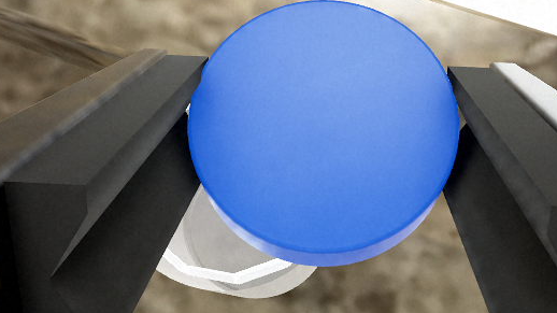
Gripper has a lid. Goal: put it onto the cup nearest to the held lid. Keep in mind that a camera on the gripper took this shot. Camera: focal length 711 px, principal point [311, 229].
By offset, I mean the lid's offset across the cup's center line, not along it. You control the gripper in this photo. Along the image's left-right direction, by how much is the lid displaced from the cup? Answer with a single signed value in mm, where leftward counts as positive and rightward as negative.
-19 mm

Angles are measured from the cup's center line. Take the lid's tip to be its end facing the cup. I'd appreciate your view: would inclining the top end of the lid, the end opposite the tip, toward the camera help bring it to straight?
Yes

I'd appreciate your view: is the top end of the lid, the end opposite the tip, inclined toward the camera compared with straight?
No

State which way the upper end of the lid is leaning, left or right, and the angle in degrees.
Right, 3 degrees

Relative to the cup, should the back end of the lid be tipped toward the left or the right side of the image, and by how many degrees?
Toward the left side, 3 degrees

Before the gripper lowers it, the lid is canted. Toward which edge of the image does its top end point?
Right
